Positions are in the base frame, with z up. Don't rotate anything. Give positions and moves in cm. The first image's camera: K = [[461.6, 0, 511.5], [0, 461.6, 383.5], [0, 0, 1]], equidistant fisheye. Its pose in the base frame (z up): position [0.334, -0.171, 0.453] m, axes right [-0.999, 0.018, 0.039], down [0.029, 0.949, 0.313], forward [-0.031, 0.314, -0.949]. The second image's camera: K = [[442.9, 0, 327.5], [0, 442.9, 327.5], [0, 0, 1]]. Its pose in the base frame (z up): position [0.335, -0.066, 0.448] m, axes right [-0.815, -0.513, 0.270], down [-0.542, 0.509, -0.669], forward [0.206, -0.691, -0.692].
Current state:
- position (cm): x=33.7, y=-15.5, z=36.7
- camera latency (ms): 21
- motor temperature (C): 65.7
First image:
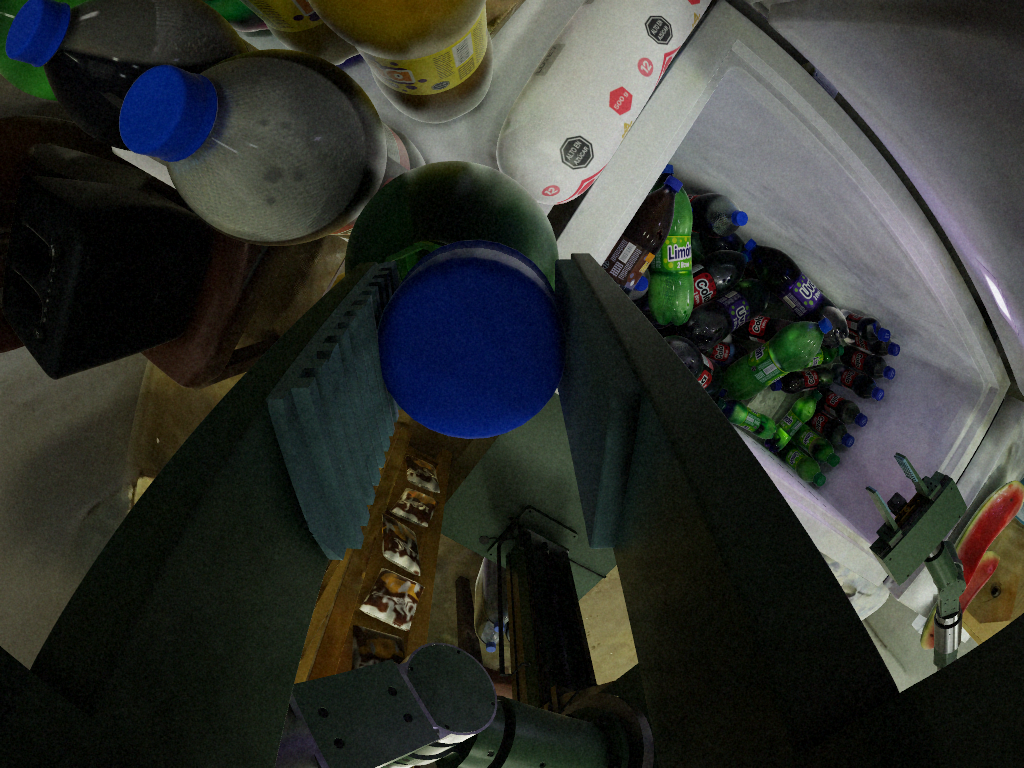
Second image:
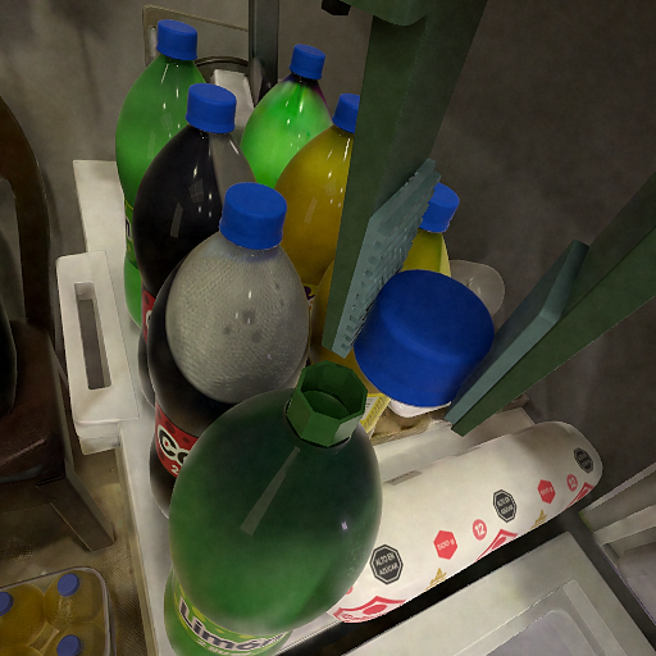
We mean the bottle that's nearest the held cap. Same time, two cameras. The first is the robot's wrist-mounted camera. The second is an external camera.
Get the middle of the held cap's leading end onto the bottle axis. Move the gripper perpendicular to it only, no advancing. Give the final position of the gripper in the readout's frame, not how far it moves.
x=35.2, y=-15.8, z=36.7
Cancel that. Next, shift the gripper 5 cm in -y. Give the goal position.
x=33.7, y=-20.5, z=36.7
